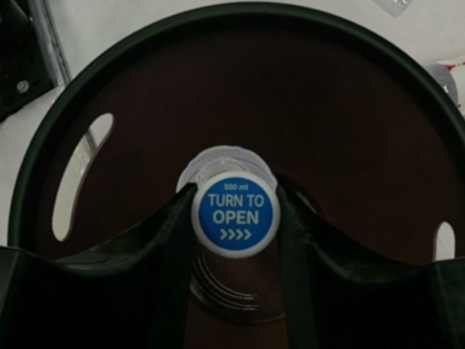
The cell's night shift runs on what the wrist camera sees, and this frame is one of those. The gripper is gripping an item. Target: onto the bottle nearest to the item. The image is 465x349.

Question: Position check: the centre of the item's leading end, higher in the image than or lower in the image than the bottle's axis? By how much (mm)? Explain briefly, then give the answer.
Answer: Leading end at (236, 216), bottle at (222, 182)
Gap along the axis ≈ 30.3 mm
Pushed straight on, it lands at (238, 222)
Its miss has a component of 40.0 px down in the image
Scale that way ≈ 2.19 px/mm
Offset = 40.0 / 2.19 = 18.3 mm
Answer: lower, 18.3 mm
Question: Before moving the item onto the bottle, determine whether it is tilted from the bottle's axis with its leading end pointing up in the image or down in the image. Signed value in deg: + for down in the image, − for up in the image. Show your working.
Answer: Leading end at (236, 216)
10 mm back along its center line: (235, 214)
If it were straight, that would be at (235, 214)
The difference has a component of 0.6 px down in the image
At about 2.88 px/mm, that's 0.6 / 2.88 = 0.2 mm
Its top leans asin(0.2 / 10) = 1° that way, so its leading end points up in the image
Answer: -1
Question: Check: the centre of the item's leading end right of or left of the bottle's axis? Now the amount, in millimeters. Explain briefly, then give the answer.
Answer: Leading end at (236, 216), bottle at (222, 182)
Gap along the axis ≈ 30.3 mm
Pushed straight on, it lands at (238, 222)
Its miss has a component of 16.2 px right
Scale that way ≈ 2.23 px/mm
Offset = 16.2 / 2.23 = 7.3 mm
Answer: right, 7.3 mm
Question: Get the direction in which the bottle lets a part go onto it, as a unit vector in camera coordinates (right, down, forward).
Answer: [0.02, 0.33, 0.94]
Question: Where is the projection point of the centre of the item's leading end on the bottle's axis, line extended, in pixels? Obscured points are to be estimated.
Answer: (217, 168)
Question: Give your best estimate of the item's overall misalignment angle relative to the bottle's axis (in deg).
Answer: 1°
